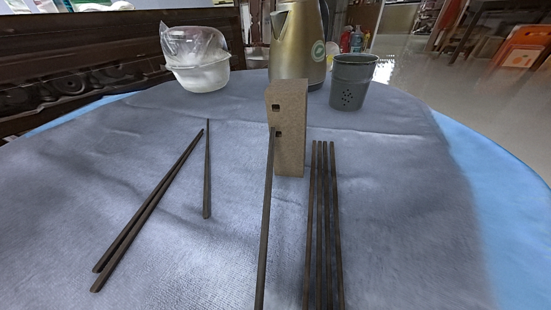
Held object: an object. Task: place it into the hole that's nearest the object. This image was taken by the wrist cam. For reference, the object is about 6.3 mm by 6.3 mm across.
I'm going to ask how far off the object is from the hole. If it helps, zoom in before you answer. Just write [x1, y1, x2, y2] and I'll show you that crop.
[220, 70, 320, 170]
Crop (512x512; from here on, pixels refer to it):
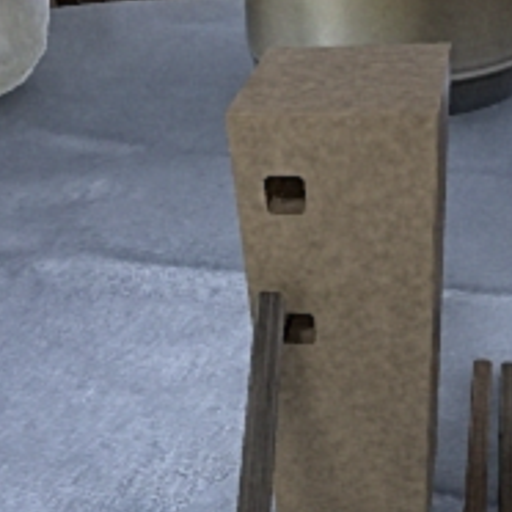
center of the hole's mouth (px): [297, 328]
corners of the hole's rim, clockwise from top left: [277, 312], [314, 313], [316, 344], [280, 343]
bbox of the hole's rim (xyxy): [277, 312, 316, 344]
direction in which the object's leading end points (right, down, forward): [0.05, -0.83, 0.56]
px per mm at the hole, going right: 4.5
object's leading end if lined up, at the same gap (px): [294, 336]
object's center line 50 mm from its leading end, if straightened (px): [210, 450]
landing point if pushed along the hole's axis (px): [274, 290]
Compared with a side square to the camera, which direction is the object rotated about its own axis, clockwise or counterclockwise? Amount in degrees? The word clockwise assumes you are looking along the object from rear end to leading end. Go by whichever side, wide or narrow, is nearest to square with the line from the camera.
Unclear from this view: probably between 23° clockwise and 5° counterclockwise. I'd look again from closer, or from another side.
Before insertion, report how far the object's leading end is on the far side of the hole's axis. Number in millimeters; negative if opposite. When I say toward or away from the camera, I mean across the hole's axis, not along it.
-7.4
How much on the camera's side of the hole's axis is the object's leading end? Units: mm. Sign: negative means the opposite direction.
7.4
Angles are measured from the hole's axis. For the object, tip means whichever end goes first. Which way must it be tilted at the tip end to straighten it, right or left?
right
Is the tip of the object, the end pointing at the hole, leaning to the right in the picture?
No
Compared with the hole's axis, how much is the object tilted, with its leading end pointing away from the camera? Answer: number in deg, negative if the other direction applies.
-12
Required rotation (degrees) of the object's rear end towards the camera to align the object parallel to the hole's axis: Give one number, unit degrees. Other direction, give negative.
12
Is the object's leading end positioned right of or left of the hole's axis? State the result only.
left
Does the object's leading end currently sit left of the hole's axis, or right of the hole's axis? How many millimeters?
left, 7.7 mm
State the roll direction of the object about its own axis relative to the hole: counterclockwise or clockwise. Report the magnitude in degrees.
Hard to tell from this view: somewhere between 21° clockwise and 7° counterclockwise. I'd look again from closer, or from another side.
